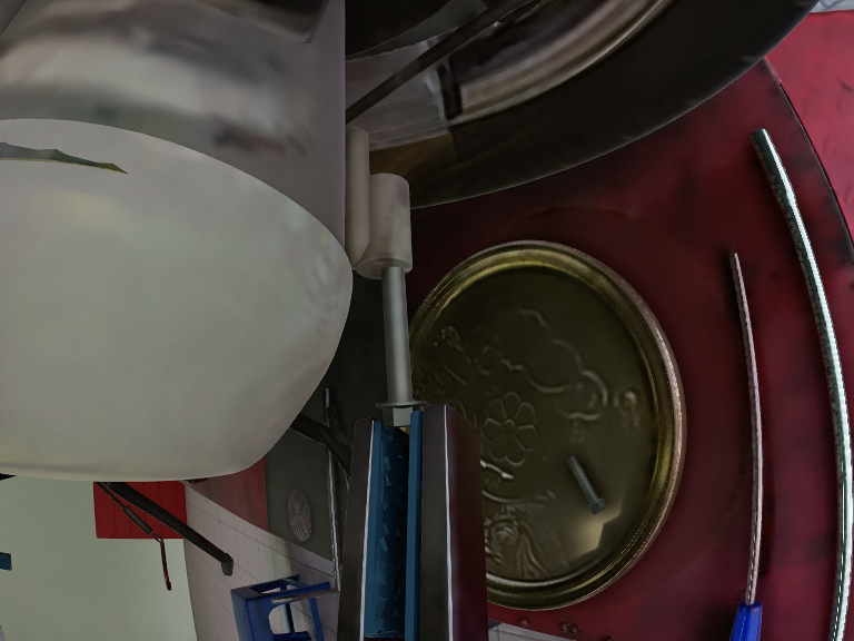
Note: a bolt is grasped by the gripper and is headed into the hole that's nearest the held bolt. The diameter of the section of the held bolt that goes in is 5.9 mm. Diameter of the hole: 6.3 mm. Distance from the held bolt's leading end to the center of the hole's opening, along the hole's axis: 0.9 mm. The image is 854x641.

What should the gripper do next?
Tilt the bolt's rear end 4° toward the viewer, pivoting on its leading end. Move the bolt 0.0023 m to the left and 0.0028 m away from the viewer. Then guide it straight in.
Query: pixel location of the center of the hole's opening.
(383, 269)
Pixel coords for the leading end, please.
(392, 268)
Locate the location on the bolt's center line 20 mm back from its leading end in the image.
(397, 345)
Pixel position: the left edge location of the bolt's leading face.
(381, 269)
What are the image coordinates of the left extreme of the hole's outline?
(371, 270)
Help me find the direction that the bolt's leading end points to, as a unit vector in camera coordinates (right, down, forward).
[-0.07, -0.98, 0.21]
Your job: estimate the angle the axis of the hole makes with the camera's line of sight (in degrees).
67
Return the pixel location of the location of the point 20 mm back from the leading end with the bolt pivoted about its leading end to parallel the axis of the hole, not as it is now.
(396, 344)
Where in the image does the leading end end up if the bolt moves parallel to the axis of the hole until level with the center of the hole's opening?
(392, 265)
